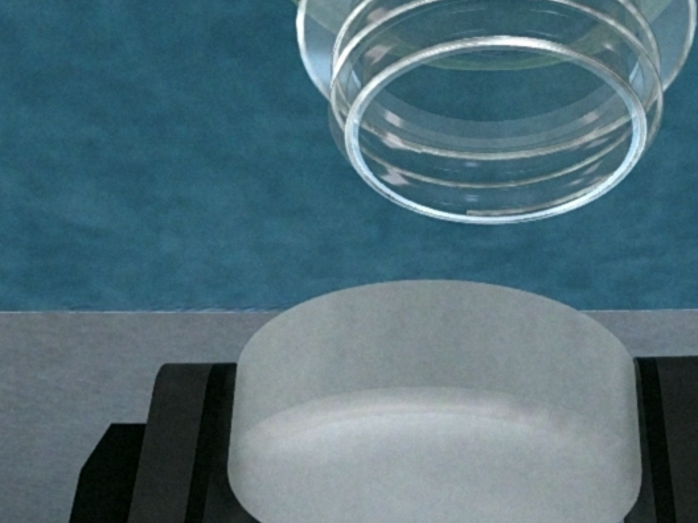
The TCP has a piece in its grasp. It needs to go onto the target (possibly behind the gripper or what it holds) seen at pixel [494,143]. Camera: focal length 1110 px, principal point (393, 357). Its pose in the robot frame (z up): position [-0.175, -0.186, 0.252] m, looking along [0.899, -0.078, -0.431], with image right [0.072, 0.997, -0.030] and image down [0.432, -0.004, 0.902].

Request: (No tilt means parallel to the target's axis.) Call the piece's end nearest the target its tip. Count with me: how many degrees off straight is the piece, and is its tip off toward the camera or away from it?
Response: 5 degrees, away from the camera.
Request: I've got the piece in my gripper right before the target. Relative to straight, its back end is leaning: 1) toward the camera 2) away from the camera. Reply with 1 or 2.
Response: 1
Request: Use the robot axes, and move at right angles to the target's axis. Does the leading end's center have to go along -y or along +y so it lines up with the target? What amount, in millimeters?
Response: +y, 6.0 mm
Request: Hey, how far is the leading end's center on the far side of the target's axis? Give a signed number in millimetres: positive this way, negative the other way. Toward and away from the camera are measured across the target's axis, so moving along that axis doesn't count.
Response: 2.8
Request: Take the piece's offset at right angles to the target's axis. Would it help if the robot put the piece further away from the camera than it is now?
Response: No
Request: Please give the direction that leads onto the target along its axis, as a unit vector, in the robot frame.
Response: [0.00, 0.00, -1.00]
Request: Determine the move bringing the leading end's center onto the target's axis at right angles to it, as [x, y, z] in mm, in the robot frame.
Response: [-2.7, 6.0, 0.0]
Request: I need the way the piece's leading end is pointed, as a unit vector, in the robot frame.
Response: [0.08, 0.00, -1.00]
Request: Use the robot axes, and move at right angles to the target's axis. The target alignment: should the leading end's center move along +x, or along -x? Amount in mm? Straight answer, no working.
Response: -x, 2.7 mm
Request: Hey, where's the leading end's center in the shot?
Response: (435, 390)
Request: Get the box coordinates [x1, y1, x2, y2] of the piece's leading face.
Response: [237, 278, 636, 472]
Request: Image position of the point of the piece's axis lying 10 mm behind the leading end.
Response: (433, 483)
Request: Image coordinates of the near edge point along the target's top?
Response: (498, 38)
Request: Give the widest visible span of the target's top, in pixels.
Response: 305 px
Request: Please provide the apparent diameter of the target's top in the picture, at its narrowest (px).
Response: 183 px
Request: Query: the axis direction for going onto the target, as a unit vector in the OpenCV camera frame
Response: [0.03, -0.90, 0.43]
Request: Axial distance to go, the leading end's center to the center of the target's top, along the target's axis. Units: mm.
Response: 27.6 mm
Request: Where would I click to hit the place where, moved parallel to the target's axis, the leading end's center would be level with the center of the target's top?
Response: (438, 159)
